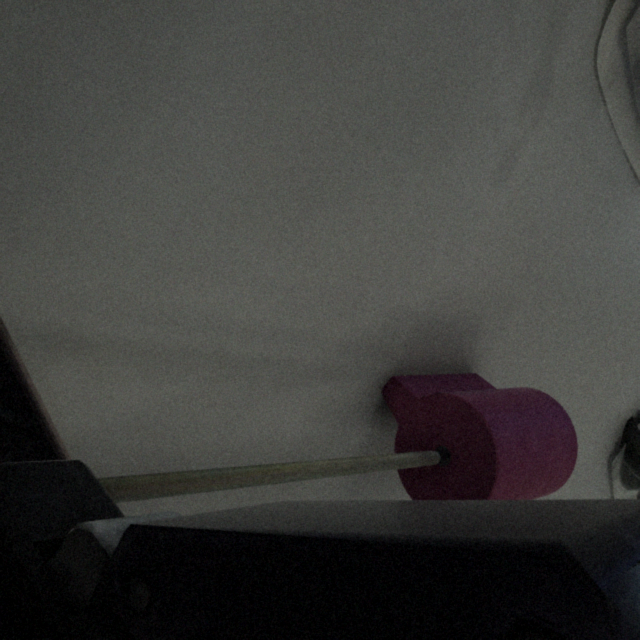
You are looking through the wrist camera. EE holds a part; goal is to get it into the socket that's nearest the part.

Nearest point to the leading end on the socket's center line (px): (440, 456)
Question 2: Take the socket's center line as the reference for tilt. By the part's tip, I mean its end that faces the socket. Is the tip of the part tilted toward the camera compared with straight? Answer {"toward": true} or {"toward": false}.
{"toward": false}
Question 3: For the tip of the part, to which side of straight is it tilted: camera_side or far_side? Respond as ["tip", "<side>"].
["tip", "far_side"]
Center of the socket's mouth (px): (442, 456)
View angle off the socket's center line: 37 deg
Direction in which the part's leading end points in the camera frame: [0.67, 0.09, 0.74]
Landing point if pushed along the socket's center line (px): (437, 457)
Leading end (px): (436, 457)
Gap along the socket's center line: 0.8 mm
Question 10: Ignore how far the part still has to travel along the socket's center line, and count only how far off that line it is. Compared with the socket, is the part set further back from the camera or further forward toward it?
Further back
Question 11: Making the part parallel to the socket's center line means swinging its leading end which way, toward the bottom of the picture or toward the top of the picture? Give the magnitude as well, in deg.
Up, 2 deg
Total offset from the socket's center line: 1.8 mm
